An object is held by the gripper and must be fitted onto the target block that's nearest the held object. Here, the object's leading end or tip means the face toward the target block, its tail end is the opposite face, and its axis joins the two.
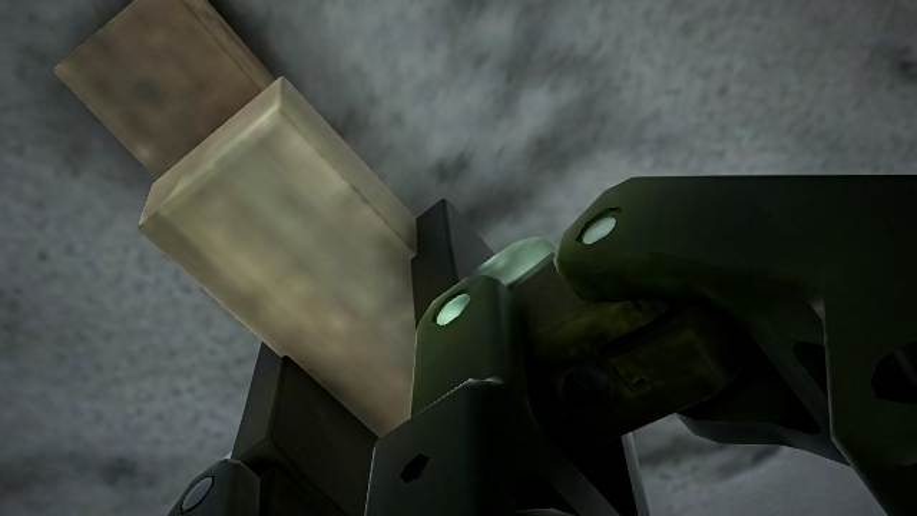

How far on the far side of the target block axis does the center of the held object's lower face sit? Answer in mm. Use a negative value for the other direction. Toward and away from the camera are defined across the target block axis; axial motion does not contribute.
3.8
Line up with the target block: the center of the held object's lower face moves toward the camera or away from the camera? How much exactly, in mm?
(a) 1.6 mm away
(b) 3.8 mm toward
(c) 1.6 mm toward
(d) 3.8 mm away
b
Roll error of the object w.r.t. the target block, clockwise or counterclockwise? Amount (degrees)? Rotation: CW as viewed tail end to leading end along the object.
Counterclockwise, 1°
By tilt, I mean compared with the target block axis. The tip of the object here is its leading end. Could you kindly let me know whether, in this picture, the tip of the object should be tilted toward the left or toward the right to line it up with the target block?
The tip should be tilted toward the right.
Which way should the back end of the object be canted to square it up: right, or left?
It should be canted left.
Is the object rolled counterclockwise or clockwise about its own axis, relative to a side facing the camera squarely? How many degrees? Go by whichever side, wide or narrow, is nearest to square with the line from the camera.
Counterclockwise, 33°
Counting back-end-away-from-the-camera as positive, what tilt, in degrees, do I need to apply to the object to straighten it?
-4 degrees
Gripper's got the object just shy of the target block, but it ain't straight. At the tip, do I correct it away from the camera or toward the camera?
Away
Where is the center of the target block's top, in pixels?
(258, 191)
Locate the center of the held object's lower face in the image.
(387, 300)
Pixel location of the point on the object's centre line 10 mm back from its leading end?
(391, 334)
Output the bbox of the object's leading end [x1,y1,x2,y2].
[151, 73, 583, 477]
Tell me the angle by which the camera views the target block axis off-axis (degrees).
21°
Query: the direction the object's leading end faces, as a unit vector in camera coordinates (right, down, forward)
[-0.13, -0.47, 0.87]
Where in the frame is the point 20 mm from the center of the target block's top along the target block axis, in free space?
(244, 233)
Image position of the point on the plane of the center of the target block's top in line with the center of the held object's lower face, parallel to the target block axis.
(386, 230)
